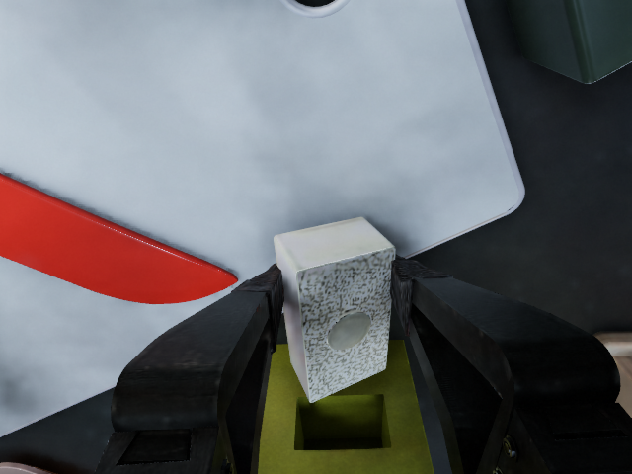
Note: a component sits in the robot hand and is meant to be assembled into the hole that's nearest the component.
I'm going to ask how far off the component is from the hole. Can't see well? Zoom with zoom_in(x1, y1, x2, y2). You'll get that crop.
zoom_in(200, 144, 530, 474)
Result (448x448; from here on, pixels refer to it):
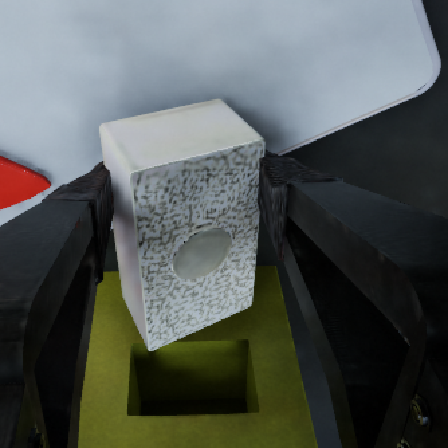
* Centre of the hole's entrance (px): (191, 376)
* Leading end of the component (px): (186, 301)
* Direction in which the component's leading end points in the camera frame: [0.07, 0.81, 0.58]
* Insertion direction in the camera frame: [0.07, 0.83, 0.55]
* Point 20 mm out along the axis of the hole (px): (188, 337)
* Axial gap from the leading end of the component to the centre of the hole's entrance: 10.3 mm
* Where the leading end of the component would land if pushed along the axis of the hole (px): (187, 321)
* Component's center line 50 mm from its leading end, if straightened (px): (179, 185)
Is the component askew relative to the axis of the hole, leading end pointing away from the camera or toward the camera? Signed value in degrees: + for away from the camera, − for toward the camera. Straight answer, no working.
2
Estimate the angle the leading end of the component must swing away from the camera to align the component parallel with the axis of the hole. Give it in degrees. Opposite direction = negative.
-2
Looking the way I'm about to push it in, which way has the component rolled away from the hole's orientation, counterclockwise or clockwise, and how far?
Counterclockwise, 25°.
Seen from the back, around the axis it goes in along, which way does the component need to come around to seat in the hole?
Clockwise
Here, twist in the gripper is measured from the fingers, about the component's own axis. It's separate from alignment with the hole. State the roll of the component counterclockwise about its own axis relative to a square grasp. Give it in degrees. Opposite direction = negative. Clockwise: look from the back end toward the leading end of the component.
22
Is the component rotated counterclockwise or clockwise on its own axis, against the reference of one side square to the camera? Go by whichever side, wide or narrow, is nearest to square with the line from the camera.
Counterclockwise
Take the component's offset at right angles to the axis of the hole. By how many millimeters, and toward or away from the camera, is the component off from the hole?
19.5 mm away from the camera.
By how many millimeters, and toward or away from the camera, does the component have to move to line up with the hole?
19.5 mm toward the camera.
